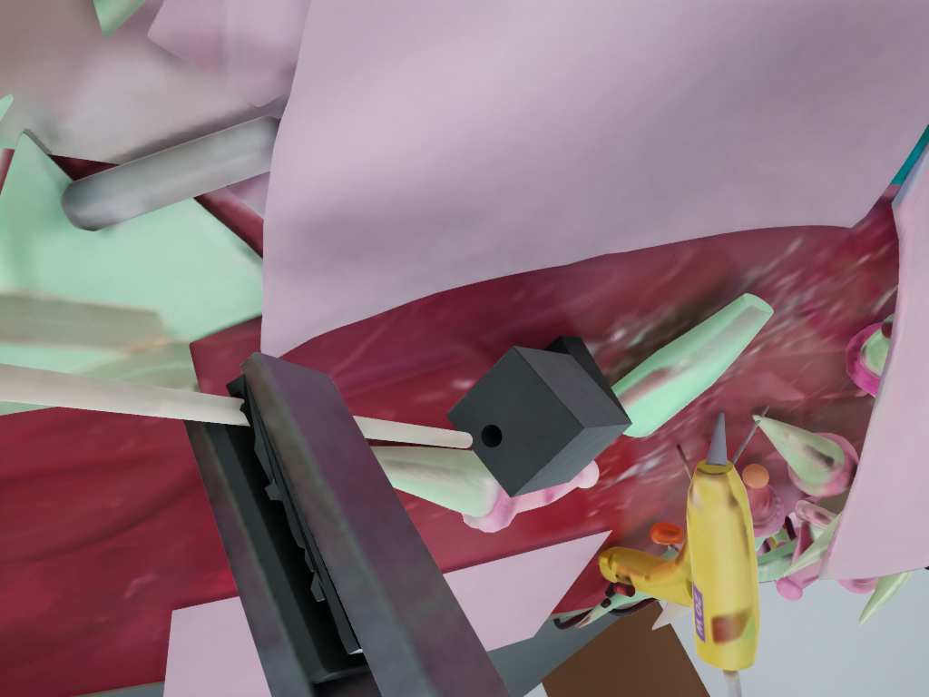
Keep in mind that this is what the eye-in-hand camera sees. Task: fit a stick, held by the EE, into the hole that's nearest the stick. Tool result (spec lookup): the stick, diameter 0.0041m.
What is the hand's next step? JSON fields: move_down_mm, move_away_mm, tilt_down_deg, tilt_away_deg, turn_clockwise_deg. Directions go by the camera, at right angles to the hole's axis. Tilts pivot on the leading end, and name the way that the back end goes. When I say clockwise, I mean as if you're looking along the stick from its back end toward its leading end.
{"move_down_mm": -0.5, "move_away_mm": 1.9, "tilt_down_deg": 5, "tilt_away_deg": 3, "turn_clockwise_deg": 0}
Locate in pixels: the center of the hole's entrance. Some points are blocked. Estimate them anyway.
(491, 436)
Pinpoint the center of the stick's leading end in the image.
(465, 440)
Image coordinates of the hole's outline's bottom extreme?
(492, 447)
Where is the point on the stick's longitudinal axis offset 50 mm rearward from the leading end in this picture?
(368, 428)
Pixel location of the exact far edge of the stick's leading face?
(458, 441)
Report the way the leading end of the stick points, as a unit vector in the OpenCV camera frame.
[0.41, 0.16, 0.90]
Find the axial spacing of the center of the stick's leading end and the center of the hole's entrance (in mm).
20 mm
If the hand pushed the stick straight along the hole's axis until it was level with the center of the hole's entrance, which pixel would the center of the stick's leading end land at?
(497, 437)
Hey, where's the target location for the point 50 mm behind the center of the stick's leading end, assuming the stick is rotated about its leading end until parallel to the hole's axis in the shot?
(357, 450)
